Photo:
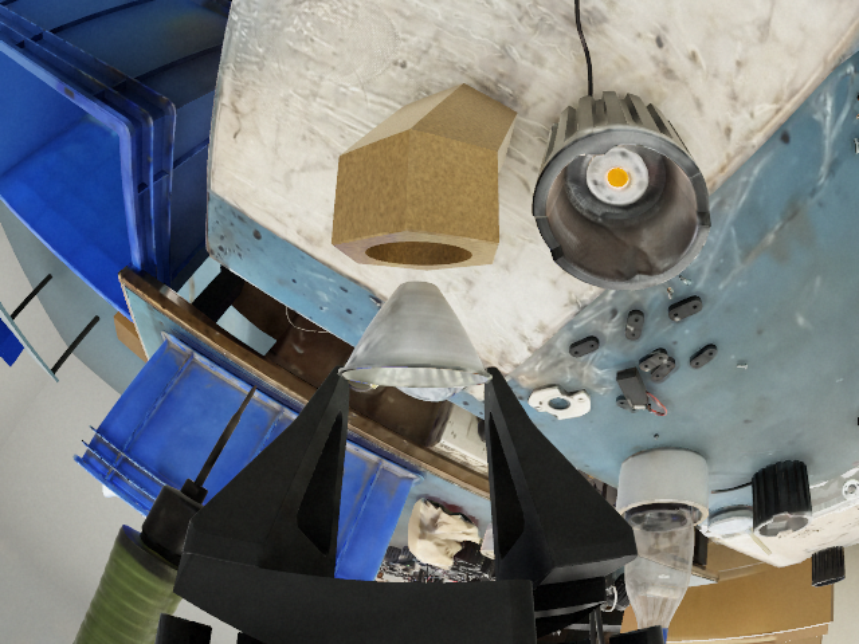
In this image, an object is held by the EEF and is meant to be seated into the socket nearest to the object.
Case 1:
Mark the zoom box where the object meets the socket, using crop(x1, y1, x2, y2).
crop(290, 210, 540, 460)
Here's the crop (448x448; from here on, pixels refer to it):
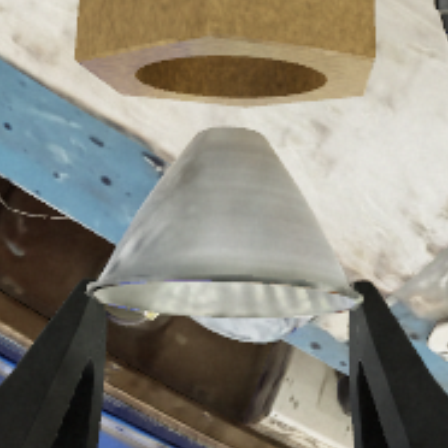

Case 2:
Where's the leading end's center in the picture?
(230, 139)

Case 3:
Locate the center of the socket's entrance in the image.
(231, 79)

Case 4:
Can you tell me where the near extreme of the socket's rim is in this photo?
(231, 55)

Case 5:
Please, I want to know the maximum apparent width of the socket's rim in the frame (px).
191 px

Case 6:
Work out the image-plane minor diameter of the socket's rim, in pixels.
42 px

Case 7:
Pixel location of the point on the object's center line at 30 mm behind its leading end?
(224, 297)

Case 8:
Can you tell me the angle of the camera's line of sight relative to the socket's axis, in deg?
77.4°

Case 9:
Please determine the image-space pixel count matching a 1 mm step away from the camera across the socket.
1.1

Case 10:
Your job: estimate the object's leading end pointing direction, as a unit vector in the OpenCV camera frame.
[0.03, -0.96, 0.27]

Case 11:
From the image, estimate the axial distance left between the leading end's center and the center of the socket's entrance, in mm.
12 mm

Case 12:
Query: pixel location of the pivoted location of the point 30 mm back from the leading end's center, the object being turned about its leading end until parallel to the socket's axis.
(226, 298)

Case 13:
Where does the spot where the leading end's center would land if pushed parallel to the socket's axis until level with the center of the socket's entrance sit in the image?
(232, 77)

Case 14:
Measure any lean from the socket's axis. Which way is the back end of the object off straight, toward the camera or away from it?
Toward the camera, by 12.5°.

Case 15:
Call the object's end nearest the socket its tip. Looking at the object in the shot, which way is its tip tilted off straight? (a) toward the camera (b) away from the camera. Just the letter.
b

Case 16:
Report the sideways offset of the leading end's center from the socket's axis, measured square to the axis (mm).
2 mm
